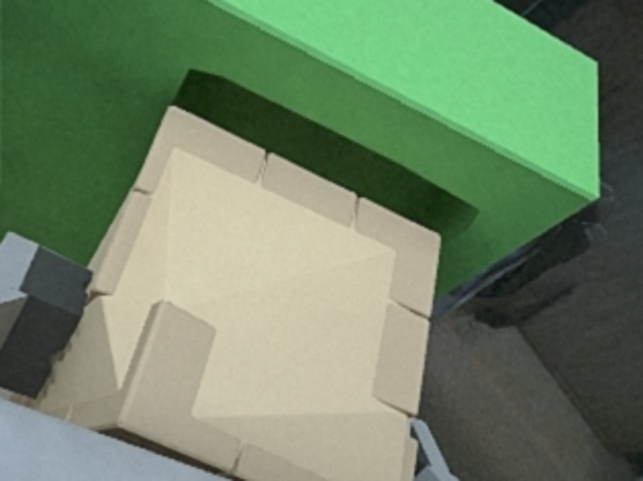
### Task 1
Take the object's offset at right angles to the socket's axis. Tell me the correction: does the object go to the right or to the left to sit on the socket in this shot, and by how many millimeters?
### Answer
To the right, 3.6 millimeters
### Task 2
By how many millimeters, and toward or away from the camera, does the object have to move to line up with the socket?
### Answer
4.4 mm toward the camera.
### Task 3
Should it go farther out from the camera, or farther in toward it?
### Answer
Farther in toward the camera, 4.4 mm.
